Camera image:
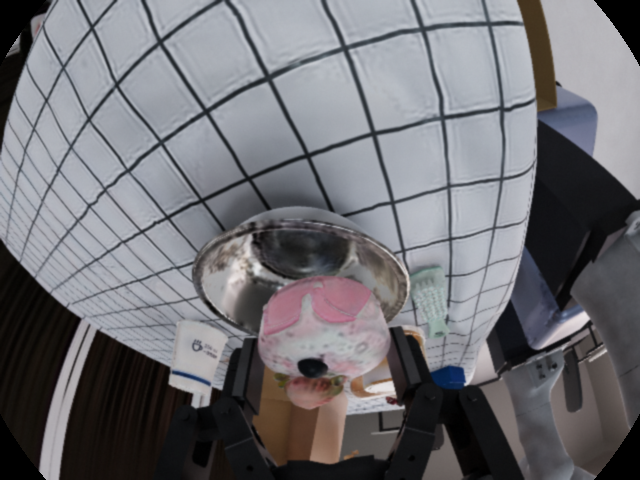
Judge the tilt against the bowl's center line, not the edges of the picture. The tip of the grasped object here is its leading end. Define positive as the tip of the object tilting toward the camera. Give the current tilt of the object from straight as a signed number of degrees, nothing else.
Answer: -5

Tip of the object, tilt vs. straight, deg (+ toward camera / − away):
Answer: -5°

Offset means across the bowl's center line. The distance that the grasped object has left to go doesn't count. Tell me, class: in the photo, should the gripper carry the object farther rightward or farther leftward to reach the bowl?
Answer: It should carry it farther leftward.

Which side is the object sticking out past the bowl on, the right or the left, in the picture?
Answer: right

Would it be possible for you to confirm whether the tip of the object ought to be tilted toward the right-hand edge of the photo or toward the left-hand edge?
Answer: It ought to be tilted toward the right-hand edge.

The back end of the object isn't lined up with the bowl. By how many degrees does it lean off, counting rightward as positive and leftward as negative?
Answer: +4°

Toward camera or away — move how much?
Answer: 2.4 mm away from the camera.
